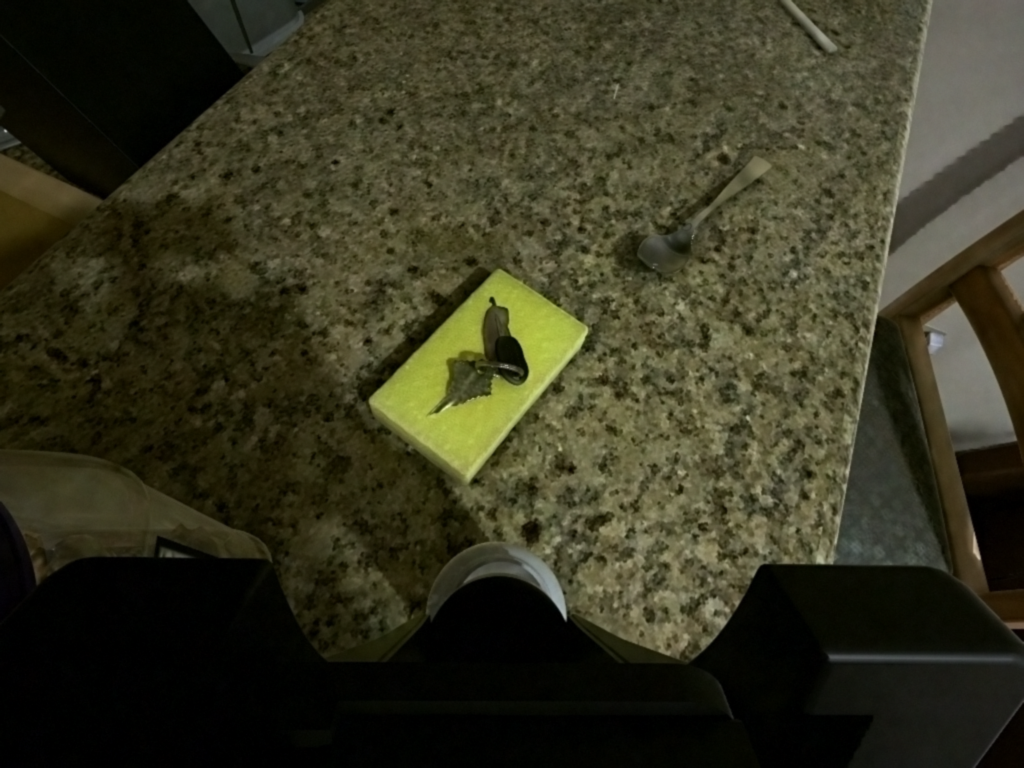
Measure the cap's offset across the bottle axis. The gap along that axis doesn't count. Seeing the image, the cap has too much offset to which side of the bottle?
The left
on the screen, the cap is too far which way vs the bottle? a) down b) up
a
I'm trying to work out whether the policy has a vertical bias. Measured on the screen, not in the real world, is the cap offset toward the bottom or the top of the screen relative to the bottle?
Bottom
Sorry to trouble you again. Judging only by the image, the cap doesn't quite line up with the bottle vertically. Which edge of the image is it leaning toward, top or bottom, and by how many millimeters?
Bottom, 9.9 mm
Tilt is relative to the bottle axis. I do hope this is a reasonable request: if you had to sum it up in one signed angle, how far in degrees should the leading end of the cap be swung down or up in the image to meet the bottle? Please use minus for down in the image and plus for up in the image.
-12°
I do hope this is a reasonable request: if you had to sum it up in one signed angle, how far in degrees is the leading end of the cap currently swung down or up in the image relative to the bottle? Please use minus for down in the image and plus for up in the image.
+12°
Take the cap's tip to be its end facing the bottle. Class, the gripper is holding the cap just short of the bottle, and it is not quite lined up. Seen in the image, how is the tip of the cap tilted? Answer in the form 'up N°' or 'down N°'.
up 12°
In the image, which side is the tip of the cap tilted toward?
Right
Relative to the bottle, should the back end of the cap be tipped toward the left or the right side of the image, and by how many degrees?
Toward the right side, 4 degrees
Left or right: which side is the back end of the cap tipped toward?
Left
